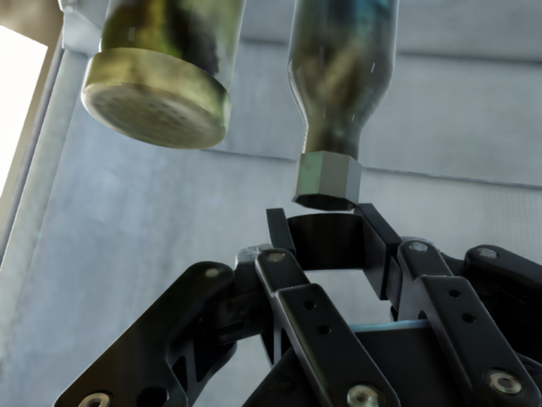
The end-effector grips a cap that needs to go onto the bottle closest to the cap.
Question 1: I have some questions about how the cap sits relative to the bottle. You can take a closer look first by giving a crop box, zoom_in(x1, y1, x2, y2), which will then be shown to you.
zoom_in(260, 180, 380, 300)
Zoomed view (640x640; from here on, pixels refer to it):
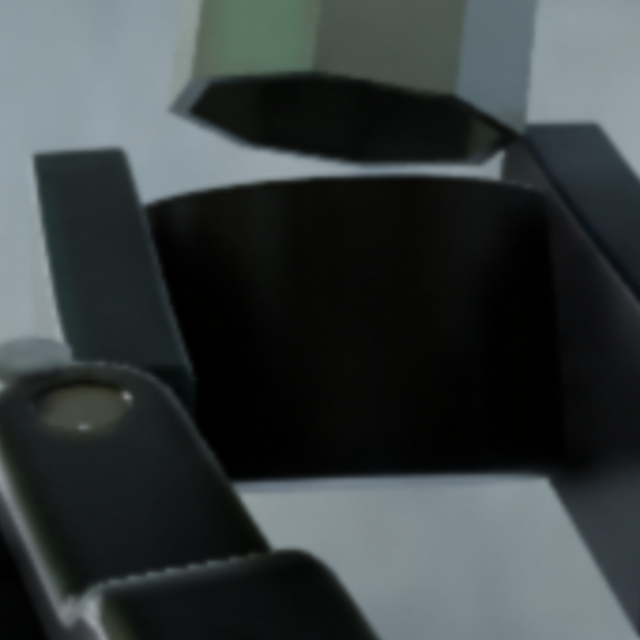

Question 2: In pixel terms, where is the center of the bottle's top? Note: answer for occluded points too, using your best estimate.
(341, 124)

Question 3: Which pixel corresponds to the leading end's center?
(333, 206)

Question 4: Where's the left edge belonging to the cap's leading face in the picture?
(120, 217)

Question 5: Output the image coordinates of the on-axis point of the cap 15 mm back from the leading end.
(345, 415)

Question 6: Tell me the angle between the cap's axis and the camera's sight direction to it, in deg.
82°

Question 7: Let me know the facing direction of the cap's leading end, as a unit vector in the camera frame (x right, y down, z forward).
[-0.04, -0.98, 0.18]

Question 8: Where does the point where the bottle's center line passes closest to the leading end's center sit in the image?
(333, 196)

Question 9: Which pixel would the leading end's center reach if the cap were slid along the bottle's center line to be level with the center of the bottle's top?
(341, 136)

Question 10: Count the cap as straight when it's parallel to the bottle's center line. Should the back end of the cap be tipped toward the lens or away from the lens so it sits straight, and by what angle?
Toward the lens, 4°

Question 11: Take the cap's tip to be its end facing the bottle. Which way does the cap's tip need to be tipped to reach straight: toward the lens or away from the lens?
Away from the lens, by 4°.

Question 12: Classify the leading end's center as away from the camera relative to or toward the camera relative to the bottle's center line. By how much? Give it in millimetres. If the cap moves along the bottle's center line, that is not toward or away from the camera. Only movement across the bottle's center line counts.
away, 3.5 mm

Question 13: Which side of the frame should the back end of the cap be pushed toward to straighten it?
Left

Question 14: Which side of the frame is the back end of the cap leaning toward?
Right
